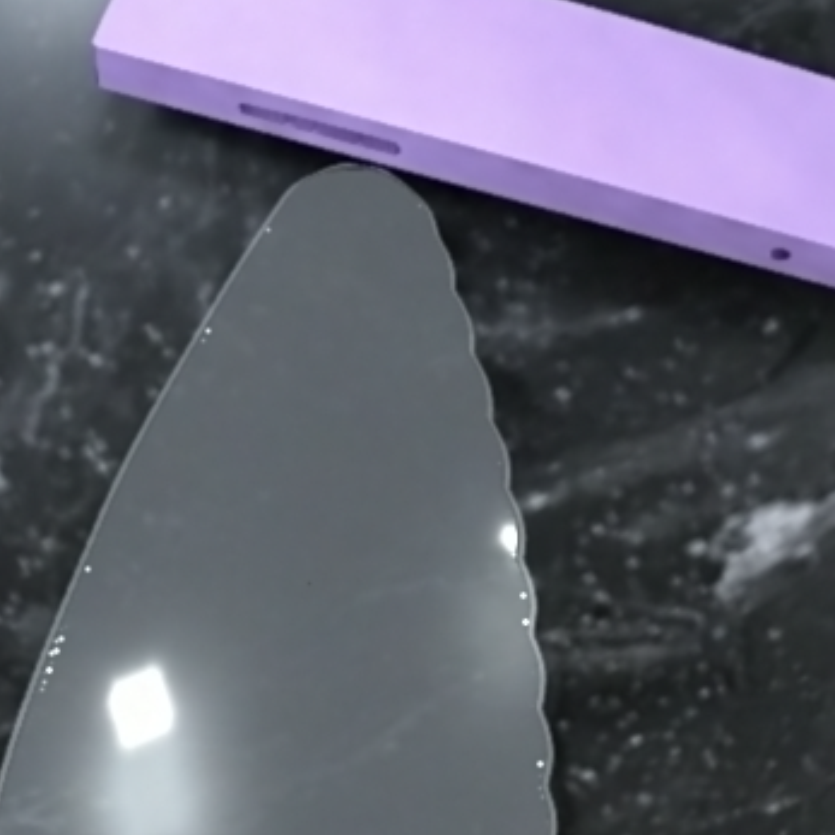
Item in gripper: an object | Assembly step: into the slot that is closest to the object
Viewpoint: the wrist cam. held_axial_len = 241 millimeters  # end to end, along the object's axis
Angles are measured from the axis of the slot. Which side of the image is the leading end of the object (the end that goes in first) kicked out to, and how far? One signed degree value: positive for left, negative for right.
8°
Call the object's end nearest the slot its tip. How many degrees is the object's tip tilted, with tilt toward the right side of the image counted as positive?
-8°
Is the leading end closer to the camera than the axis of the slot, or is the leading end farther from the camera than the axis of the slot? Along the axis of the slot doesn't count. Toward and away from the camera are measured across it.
Closer
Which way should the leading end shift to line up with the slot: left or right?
Left
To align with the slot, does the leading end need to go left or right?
Left
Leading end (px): (363, 163)
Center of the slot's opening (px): (318, 128)
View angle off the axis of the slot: 56°
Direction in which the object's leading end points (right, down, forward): [0.13, -0.83, 0.55]
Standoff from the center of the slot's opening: 6.0 mm
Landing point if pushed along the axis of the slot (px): (374, 127)
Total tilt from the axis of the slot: 8°
